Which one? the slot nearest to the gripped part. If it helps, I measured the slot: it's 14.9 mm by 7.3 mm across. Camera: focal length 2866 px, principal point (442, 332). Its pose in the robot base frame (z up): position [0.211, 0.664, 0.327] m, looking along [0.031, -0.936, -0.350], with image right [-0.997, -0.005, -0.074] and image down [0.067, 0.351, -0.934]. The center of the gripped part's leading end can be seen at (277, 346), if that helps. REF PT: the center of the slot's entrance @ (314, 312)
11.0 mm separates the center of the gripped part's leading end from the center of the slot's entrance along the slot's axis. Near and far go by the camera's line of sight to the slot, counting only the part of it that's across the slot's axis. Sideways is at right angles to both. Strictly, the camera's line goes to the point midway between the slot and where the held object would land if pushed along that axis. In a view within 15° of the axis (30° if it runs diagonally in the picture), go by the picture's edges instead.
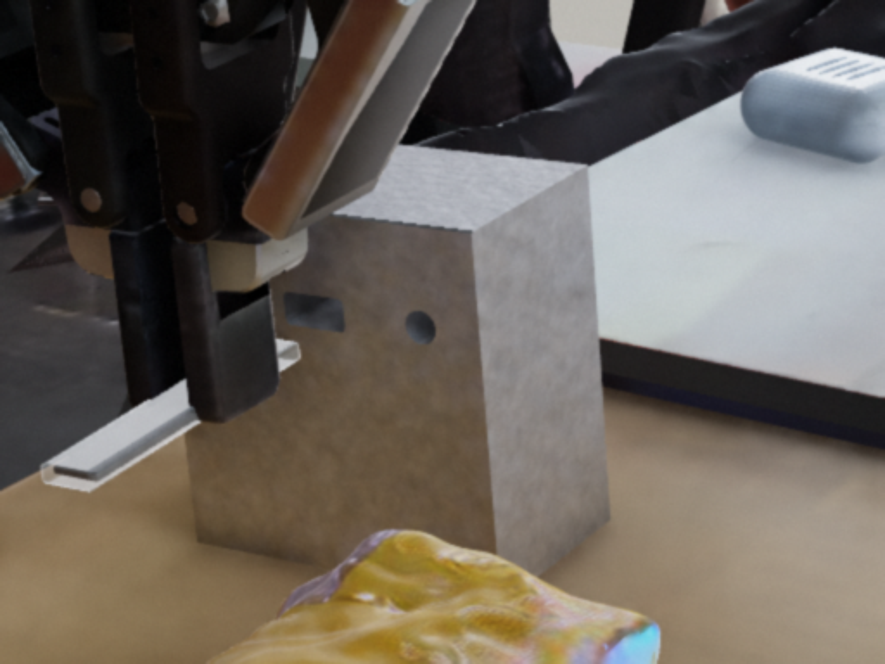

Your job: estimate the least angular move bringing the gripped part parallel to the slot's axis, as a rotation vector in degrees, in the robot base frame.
[1, 0, -1]
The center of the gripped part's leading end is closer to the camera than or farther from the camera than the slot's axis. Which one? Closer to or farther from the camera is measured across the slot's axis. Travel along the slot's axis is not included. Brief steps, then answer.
Leading end at (277, 346), slot at (314, 312)
Gap along the axis ≈ 11.0 mm
Pushed straight in, it lands at (308, 328)
Its miss has a component of 13.4 px farther from the camera
Scale that way ≈ 3.68 px/mm
Offset = 13.4 / 3.68 = 3.6 mm
=> farther
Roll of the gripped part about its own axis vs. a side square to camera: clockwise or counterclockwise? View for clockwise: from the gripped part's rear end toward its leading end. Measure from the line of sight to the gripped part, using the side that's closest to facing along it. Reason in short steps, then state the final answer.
Across its leading end, its midline runs from (276, 337) to (278, 355)
Square to the camera, that would run from (272, 338) to (282, 355)
So it's rolled about 33° clockwise
=> clockwise
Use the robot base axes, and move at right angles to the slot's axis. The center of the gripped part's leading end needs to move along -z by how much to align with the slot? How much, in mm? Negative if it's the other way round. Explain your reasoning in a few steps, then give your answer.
Move down in the image ≈ -2.4 mm, along [-0.44, 0.28, -0.85]
Move farther from the camera ≈ -3.6 mm, along [0.72, -0.45, -0.52]
z: -2.4 × -0.85 + -3.6 × -0.52 = 3.9 mm
=> -3.9
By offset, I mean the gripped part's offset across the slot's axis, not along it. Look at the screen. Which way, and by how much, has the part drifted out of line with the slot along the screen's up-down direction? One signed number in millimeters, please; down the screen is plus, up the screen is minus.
+2.4 mm
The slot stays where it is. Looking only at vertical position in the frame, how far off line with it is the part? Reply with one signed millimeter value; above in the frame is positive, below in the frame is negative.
-2.4 mm
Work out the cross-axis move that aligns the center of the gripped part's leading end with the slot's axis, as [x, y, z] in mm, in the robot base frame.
[-1.6, 1.0, 3.9]
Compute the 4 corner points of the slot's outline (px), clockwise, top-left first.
(282, 291), (342, 299), (345, 333), (286, 324)
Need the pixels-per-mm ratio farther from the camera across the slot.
3.7
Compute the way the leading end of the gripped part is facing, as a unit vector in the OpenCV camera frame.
[0.52, -0.35, 0.78]
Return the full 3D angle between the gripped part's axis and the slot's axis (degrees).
1
